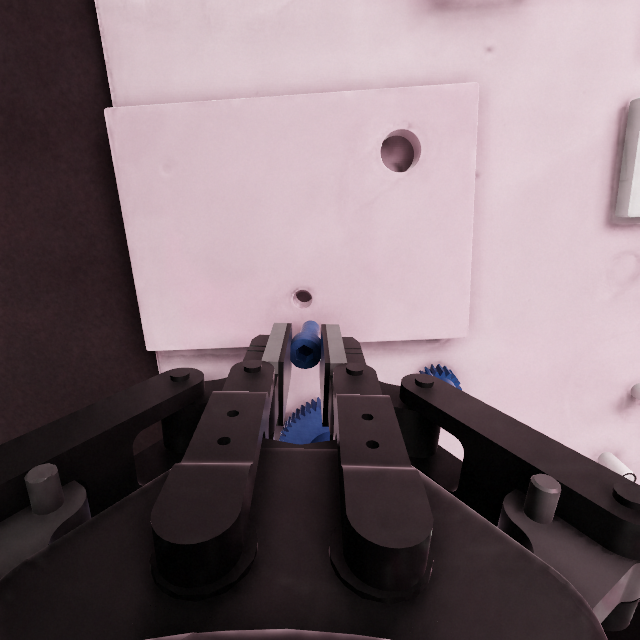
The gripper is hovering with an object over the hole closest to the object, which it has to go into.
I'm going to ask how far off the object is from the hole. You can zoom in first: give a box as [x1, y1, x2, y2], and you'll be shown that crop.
[250, 270, 360, 380]
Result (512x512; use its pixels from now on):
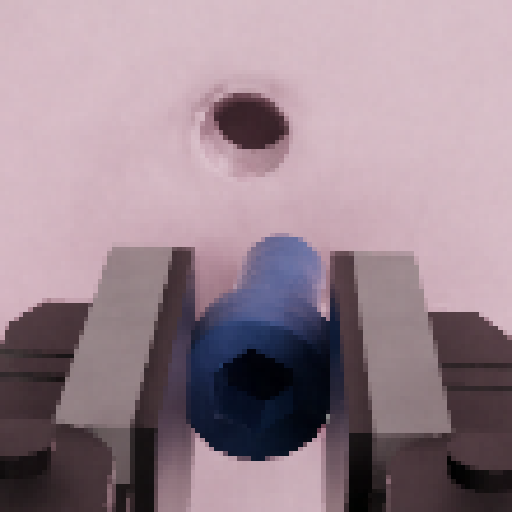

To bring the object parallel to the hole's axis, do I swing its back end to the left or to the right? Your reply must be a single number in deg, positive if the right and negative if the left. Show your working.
Leading end at (283, 272)
20 mm back along its center line: (262, 358)
If it were straight, that would be at (270, 342)
The difference has a component of 7.7 px to the left
At about 12.16 px/mm, that's 7.7 / 12.16 = 0.6 mm
Its back end leans asin(0.6 / 20) = 2° that way, so its leading end points to the right
Final answer: +2

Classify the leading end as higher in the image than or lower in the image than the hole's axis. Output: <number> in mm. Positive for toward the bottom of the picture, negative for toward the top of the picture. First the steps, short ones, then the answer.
Leading end at (283, 272), hole at (244, 136)
Gap along the axis ≈ 10.3 mm
Pushed straight in, it lands at (288, 242)
Its miss has a component of 105.3 px toward the bottom of the picture
Scale that way ≈ 10.03 px/mm
Offset = 105.3 / 10.03 = 10.5 mm
Final answer: +10.5

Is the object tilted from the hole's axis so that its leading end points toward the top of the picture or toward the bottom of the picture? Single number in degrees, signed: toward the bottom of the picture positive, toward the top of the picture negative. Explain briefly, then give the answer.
Leading end at (283, 272)
20 mm back along its center line: (262, 358)
If it were straight, that would be at (270, 342)
The difference has a component of 16.3 px toward the bottom of the picture
At about 11.53 px/mm, that's 16.3 / 11.53 = 1.4 mm
Its back end leans asin(1.4 / 20) = 4° that way, so its leading end points toward the top of the picture
Final answer: -4

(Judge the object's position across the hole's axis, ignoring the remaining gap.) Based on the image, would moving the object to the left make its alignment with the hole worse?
No
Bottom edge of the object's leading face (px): (283, 311)
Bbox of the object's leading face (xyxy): [241, 233, 324, 311]
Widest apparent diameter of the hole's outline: 88 px
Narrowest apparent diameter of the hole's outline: 85 px
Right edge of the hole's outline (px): (288, 136)
